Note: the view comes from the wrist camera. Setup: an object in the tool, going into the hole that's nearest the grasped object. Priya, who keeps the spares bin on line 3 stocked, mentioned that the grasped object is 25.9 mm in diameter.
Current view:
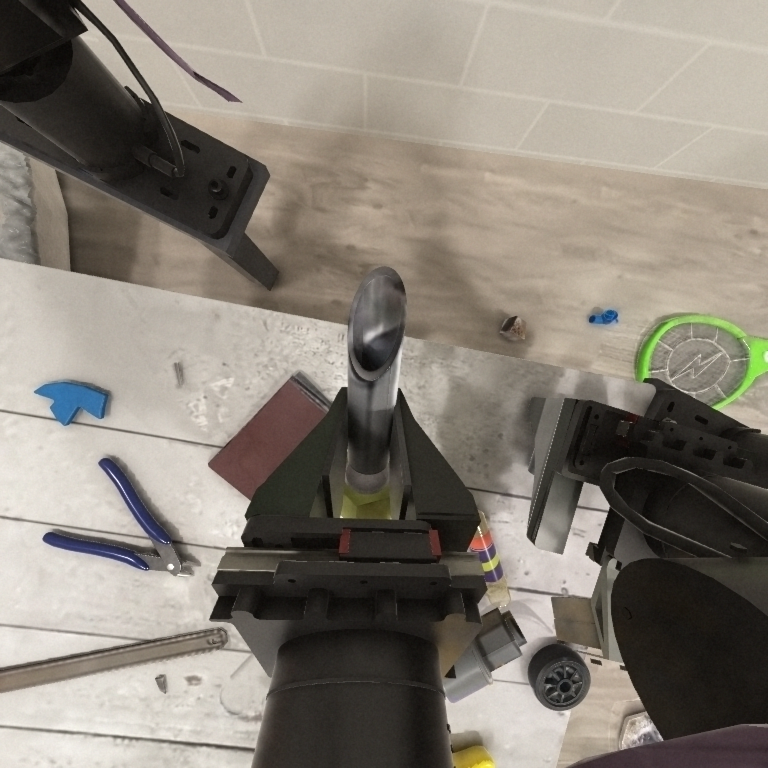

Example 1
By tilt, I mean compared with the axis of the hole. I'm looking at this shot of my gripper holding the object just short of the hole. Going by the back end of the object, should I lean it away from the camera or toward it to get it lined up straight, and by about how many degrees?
Toward the camera, 4°
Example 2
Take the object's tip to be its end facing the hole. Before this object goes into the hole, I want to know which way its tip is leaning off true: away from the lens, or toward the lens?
Toward the lens
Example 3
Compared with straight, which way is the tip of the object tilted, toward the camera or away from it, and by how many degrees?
Toward the camera, 4°
